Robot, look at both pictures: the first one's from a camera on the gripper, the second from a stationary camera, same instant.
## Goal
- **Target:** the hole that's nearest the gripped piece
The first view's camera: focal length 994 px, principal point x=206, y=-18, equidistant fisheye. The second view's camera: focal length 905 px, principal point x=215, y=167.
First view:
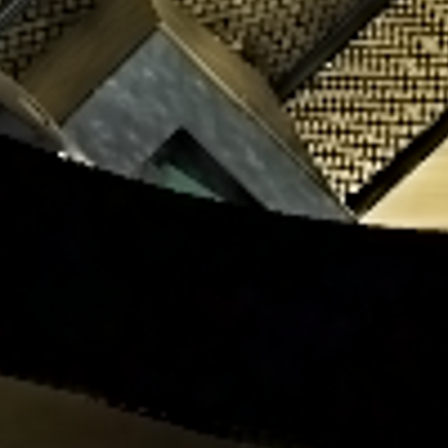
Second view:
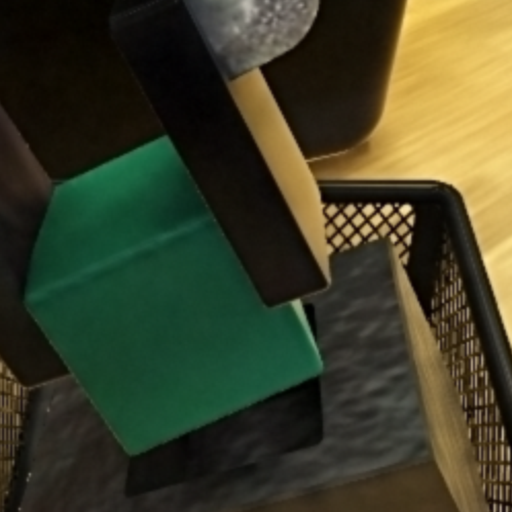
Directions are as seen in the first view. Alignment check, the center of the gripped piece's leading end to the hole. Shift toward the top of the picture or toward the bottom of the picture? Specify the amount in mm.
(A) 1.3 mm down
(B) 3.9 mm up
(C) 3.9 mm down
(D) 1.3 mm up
B
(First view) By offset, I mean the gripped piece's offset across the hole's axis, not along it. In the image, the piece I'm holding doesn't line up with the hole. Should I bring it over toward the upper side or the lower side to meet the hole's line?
upper
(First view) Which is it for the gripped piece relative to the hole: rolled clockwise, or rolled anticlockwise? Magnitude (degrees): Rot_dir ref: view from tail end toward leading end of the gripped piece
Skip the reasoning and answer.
Anticlockwise, 10°
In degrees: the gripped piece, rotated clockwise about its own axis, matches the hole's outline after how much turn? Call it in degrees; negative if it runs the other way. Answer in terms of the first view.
+10
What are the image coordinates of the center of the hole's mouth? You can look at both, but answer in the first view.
x=181, y=221
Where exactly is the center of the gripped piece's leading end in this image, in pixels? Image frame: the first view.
x=183, y=252
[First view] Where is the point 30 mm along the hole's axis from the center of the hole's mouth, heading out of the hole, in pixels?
x=182, y=260
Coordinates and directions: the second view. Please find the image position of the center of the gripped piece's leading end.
x=215, y=352
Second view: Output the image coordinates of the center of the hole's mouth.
x=225, y=393
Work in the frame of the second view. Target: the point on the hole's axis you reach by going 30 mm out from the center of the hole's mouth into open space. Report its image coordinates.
x=123, y=223
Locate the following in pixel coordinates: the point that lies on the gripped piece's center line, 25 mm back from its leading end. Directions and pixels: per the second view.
x=125, y=200
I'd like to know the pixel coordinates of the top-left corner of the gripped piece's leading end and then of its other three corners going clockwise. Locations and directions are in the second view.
x=124, y=333, x=287, y=260, x=327, y=375, x=129, y=462
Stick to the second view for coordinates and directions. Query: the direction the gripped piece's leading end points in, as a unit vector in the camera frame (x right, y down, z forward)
[0.42, 0.80, 0.44]
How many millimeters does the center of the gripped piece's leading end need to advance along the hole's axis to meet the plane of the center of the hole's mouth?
9.2 mm
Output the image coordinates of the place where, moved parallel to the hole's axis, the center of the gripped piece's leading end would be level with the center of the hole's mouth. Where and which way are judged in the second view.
x=244, y=401
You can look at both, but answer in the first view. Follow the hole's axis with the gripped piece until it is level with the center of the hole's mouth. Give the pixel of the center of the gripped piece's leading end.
x=183, y=241
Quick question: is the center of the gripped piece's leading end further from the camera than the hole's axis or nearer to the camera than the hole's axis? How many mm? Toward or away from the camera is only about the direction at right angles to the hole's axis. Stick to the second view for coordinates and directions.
Nearer, 3.5 mm
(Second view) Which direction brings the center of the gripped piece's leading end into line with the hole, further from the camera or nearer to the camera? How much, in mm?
Further, 3.5 mm
